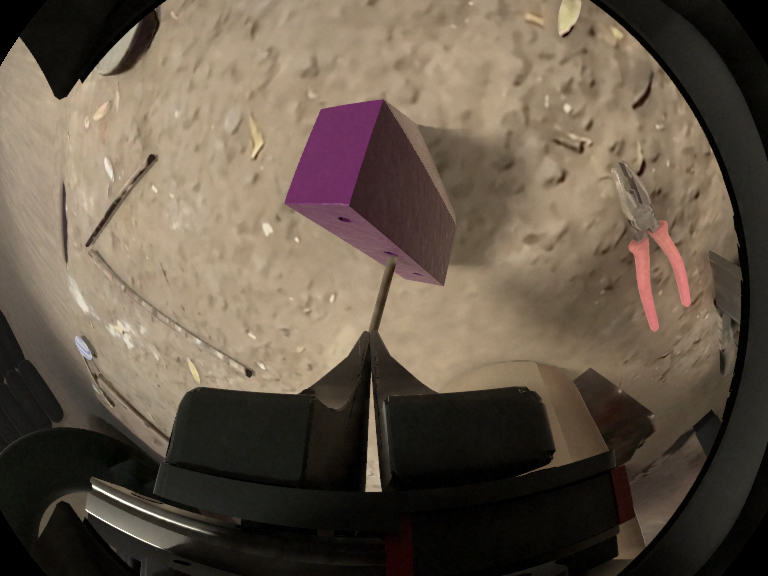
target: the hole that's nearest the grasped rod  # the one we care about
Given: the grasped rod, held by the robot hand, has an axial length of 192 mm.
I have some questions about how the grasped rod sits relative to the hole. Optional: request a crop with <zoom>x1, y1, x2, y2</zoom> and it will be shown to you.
<zoom>330, 230, 430, 330</zoom>
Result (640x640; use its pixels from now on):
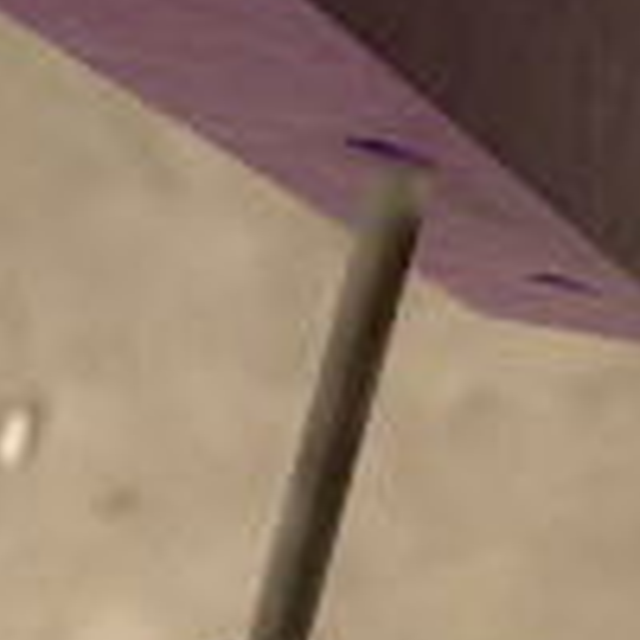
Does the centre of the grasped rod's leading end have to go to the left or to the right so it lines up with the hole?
left
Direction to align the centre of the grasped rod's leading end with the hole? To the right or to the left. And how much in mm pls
2.0 mm left
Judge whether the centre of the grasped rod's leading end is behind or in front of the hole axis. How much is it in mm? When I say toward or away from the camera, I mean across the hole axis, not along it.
Unclear from this view: probably between 6.0 mm in front and 4.0 mm behind. A closer look or another angle would help.
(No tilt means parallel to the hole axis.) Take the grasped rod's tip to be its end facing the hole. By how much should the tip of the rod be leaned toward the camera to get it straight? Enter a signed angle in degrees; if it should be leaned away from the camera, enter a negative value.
-8.6°
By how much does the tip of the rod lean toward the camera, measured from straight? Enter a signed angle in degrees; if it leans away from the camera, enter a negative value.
8.6°
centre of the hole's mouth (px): [383, 149]
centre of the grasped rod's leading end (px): [404, 174]
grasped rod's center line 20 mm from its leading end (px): [337, 421]
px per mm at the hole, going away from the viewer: 2.8
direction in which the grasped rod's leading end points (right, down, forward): [0.26, -0.96, -0.05]
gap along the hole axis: 1.0 mm
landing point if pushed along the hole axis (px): [407, 162]
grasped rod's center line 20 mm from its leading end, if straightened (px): [342, 423]
